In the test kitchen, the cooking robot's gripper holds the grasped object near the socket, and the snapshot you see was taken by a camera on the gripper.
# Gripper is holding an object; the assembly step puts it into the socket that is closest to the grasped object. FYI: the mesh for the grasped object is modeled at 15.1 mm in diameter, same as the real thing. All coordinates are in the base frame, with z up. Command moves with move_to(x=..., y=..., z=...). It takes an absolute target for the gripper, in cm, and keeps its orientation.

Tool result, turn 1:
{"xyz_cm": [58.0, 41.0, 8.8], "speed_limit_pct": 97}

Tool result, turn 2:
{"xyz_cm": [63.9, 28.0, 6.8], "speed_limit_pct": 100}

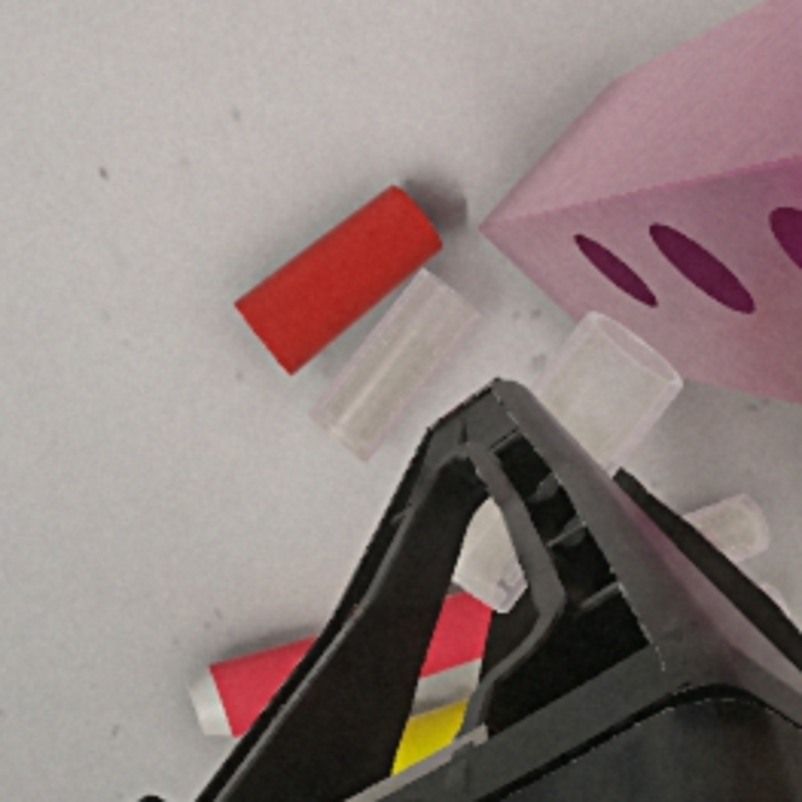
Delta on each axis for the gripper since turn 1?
[5.9, -13.0, -2.0]
